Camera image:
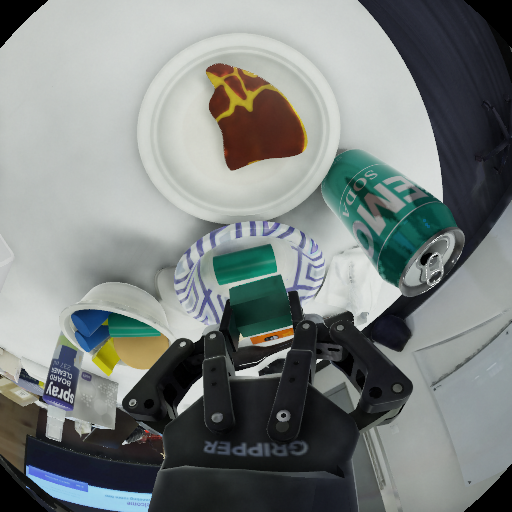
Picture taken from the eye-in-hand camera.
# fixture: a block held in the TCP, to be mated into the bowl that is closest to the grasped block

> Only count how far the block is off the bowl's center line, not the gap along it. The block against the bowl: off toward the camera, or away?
toward the camera
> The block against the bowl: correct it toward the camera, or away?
away
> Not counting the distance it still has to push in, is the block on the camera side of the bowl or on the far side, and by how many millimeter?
On the camera side, 28.5 mm.
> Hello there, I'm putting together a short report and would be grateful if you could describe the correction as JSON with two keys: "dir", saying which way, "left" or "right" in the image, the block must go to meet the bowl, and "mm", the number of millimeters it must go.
{"dir": "left", "mm": 5.5}
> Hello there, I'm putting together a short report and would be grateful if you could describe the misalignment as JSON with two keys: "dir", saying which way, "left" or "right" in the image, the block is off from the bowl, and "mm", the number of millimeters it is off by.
{"dir": "right", "mm": 5.5}
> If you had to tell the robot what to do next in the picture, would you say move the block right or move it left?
I'd say move it left.
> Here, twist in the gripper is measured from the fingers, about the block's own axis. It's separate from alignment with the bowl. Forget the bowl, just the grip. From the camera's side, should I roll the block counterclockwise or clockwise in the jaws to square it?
clockwise
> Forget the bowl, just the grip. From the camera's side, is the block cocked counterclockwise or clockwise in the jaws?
counterclockwise
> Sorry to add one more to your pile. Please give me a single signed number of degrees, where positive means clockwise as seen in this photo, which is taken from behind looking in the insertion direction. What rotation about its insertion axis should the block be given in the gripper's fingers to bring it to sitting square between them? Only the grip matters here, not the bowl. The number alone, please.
4
